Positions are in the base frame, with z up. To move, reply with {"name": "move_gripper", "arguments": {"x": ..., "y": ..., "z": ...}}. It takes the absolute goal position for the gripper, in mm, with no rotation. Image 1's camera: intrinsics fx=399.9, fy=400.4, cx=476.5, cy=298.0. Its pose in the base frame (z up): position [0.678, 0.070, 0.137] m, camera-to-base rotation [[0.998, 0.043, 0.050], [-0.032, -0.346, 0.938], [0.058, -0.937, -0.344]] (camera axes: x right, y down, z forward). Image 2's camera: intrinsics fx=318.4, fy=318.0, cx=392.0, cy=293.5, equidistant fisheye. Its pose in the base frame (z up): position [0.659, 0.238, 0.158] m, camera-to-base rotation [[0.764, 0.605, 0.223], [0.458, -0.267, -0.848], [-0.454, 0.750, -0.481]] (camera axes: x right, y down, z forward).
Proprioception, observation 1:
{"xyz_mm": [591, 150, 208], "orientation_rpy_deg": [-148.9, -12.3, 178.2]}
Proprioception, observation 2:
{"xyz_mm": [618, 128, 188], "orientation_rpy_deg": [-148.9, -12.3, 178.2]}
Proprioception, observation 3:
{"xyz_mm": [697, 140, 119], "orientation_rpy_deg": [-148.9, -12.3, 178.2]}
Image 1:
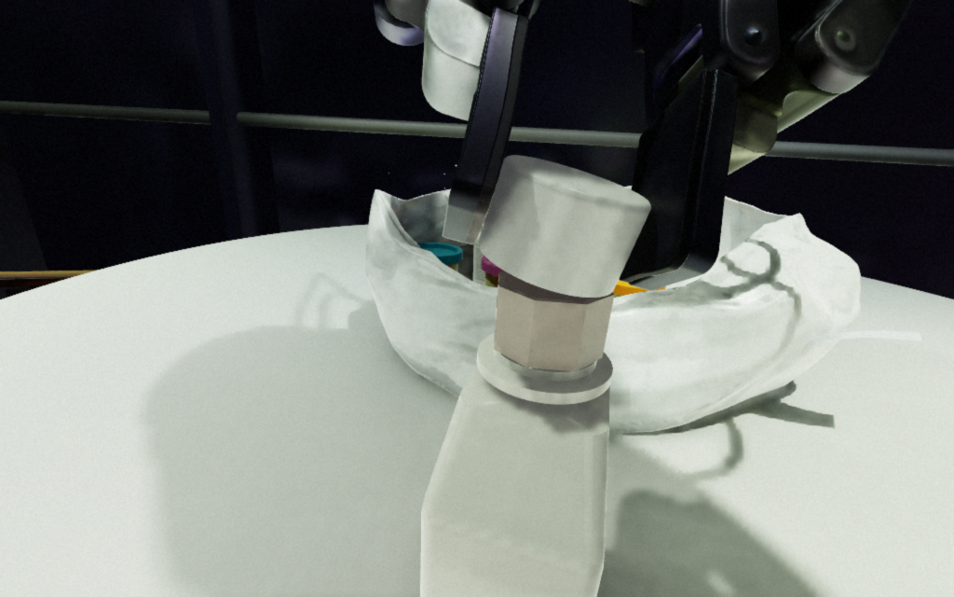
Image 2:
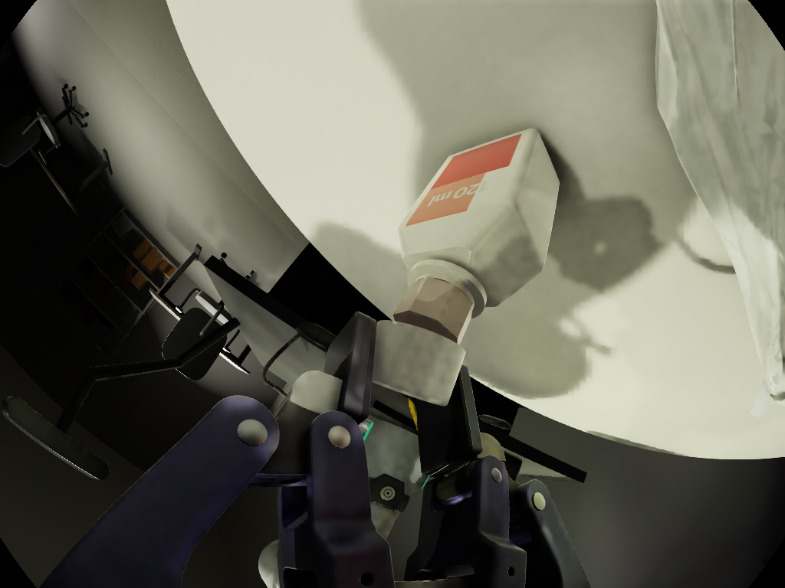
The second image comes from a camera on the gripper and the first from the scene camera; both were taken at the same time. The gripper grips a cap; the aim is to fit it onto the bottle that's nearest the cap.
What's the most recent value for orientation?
[-148.9, -12.3, 178.2]
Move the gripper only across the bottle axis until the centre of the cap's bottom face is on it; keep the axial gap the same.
{"name": "move_gripper", "arguments": {"x": 699, "y": 138, "z": 119}}
